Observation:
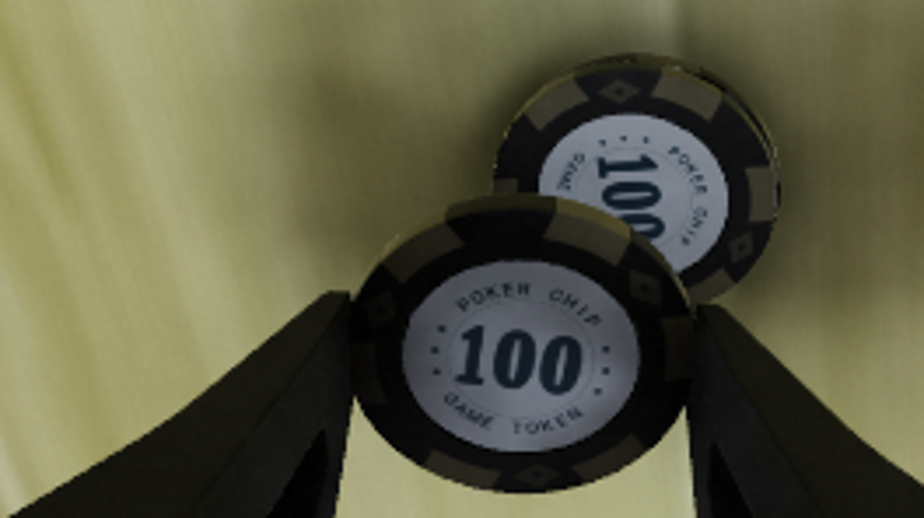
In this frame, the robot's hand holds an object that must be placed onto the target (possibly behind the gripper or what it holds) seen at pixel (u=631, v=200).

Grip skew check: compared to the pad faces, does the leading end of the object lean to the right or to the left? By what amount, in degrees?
Unclear from this view: probably between 15° left and 15° right. A closer look or another angle would help.
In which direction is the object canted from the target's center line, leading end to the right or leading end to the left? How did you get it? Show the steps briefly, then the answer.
Leading end at (521, 341)
10 mm back along its center line: (519, 404)
If it were straight, that would be at (507, 403)
The difference has a component of 11.9 px to the right
At about 9.36 px/mm, that's 11.9 / 9.36 = 1.3 mm
Its rear end leans asin(1.3 / 10) = 7° that way, so its leading end points to the left
Answer: left
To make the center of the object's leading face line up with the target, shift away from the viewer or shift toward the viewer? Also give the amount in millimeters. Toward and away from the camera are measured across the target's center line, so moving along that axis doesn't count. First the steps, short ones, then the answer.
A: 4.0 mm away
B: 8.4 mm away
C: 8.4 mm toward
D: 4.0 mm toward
Leading end at (521, 341), target at (631, 200)
Gap along the axis ≈ 28.4 mm
Pushed straight on, it lands at (551, 210)
Its miss has a component of 24.4 px away from the viewer
Scale that way ≈ 6.03 px/mm
Offset = 24.4 / 6.03 = 4.0 mm
Answer: D
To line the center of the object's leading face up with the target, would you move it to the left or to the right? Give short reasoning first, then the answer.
Leading end at (521, 341), target at (631, 200)
Gap along the axis ≈ 28.4 mm
Pushed straight on, it lands at (551, 210)
Its miss has a component of 77.4 px to the left
Scale that way ≈ 7.01 px/mm
Offset = 77.4 / 7.01 = 11.0 mm
Answer: right
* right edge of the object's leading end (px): (691, 359)
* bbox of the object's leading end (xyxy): [350, 191, 694, 473]
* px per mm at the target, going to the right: 7.1
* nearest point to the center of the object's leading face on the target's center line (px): (620, 331)
